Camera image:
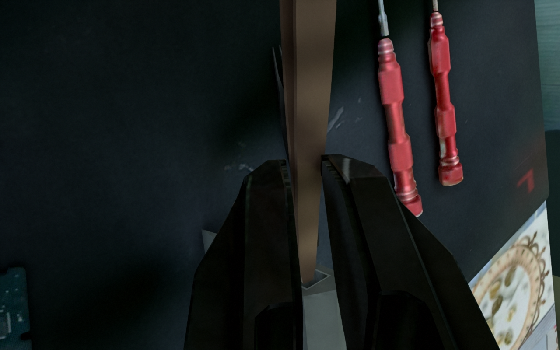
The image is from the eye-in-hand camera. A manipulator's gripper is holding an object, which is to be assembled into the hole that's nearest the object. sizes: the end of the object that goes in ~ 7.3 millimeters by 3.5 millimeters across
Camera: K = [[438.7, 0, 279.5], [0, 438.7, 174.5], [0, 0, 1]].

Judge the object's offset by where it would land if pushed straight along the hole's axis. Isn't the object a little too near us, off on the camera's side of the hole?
Yes
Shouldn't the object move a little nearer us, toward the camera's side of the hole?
No
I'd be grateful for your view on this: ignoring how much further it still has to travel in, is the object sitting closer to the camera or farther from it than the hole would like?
closer
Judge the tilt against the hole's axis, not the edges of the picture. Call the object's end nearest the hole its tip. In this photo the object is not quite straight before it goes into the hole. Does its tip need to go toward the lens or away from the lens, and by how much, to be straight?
Toward the lens, 17°
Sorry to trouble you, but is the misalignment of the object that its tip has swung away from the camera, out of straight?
Yes
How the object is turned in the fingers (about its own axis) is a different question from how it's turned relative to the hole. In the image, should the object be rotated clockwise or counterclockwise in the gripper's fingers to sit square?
clockwise
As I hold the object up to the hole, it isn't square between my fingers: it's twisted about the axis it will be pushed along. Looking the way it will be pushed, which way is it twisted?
Counterclockwise
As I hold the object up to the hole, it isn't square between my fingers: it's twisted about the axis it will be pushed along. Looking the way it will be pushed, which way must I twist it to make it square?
Clockwise
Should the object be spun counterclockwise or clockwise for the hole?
Counterclockwise
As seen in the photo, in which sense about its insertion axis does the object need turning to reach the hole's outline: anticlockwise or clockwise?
anticlockwise
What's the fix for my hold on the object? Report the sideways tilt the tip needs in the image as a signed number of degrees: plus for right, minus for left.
4°
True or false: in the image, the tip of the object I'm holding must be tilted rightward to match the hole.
True
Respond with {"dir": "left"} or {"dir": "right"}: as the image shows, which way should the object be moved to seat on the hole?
{"dir": "right"}
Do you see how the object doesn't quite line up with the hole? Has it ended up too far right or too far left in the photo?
It's ended up too far left.
